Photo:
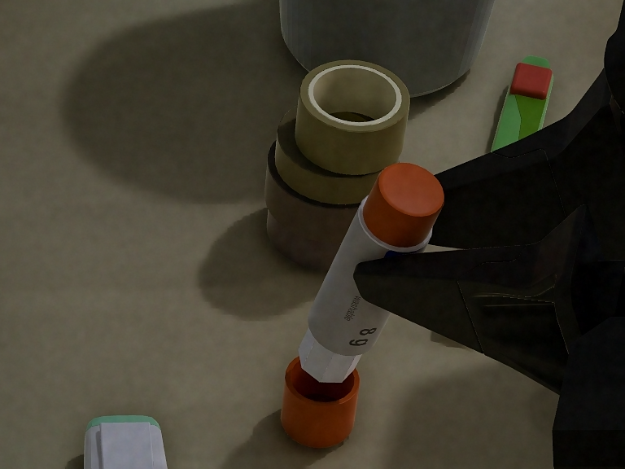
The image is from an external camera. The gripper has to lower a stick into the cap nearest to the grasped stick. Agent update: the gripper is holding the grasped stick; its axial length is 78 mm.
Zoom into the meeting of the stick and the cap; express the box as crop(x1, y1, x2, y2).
crop(230, 230, 460, 460)
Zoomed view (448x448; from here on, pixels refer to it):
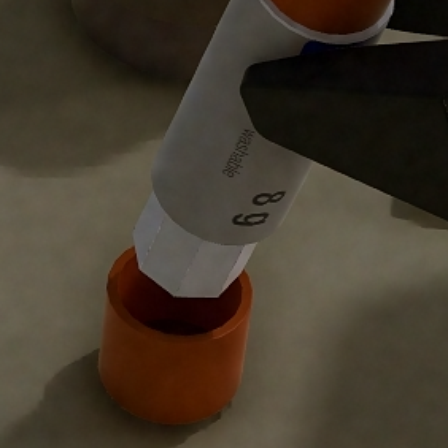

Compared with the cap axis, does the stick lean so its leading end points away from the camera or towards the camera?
away

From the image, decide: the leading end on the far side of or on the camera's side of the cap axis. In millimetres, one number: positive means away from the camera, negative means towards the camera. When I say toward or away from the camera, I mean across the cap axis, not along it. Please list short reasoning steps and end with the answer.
Leading end at (187, 252), cap at (180, 289)
Gap along the axis ≈ 6.4 mm
Pushed straight in, it lands at (183, 281)
Its miss has a component of 7.4 px away from the camera
Scale that way ≈ 5.03 px/mm
Offset = 7.4 / 5.03 = 1.5 mm
=> 1.5

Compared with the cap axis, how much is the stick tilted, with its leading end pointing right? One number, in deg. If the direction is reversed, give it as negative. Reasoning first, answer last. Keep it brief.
Leading end at (187, 252)
50 mm back along its center line: (290, 47)
If it were straight, that would be at (218, 5)
The difference has a component of 76.2 px right
At about 7.32 px/mm, that's 76.2 / 7.32 = 10.4 mm
Its rear end leans asin(10.4 / 50) = 12° that way, so its leading end points left
=> -12

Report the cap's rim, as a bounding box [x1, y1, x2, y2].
[117, 242, 242, 336]

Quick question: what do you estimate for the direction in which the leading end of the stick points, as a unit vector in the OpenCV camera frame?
[-0.28, 0.60, 0.75]

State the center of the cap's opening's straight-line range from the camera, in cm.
62.1 cm

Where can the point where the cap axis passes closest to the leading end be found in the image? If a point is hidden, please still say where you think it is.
(183, 259)
